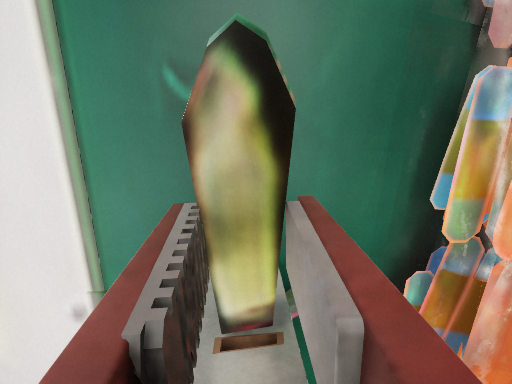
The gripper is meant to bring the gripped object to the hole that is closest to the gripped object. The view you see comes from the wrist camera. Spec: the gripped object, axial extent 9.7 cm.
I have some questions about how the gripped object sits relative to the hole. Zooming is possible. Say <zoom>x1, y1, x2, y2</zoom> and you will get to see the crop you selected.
<zoom>150, 144, 390, 384</zoom>
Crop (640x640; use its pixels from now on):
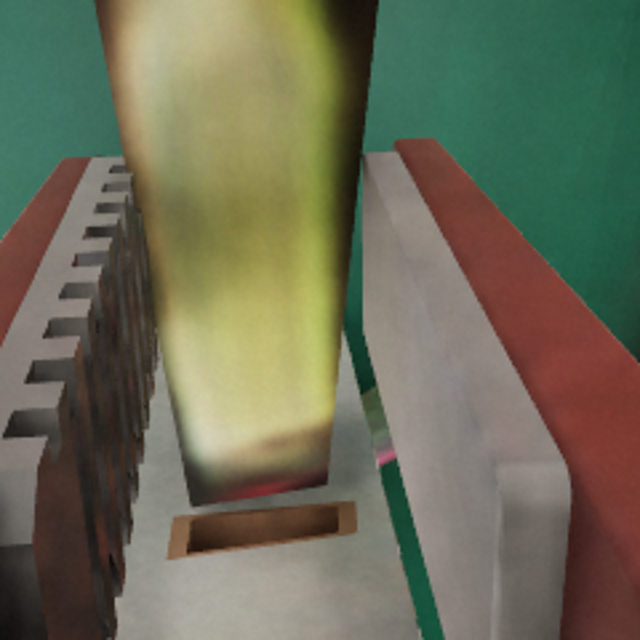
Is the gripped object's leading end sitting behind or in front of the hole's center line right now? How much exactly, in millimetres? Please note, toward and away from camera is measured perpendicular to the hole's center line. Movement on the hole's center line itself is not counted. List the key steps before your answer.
Leading end at (260, 484), hole at (264, 529)
Gap along the axis ≈ 3.7 mm
Pushed straight in, it lands at (261, 506)
Its miss has a component of 23.4 px away from the viewer
Scale that way ≈ 6.06 px/mm
Offset = 23.4 / 6.06 = 3.9 mm
Answer: 3.9 mm behind
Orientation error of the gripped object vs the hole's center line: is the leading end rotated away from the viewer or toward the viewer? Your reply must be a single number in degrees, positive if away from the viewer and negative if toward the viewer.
21
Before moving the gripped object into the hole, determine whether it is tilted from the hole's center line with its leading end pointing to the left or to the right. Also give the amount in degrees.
0°
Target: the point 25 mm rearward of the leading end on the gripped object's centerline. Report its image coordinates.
(253, 380)
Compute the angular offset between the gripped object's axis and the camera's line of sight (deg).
25
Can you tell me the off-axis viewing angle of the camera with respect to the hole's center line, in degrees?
44
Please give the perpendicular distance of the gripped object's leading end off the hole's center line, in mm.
3.9
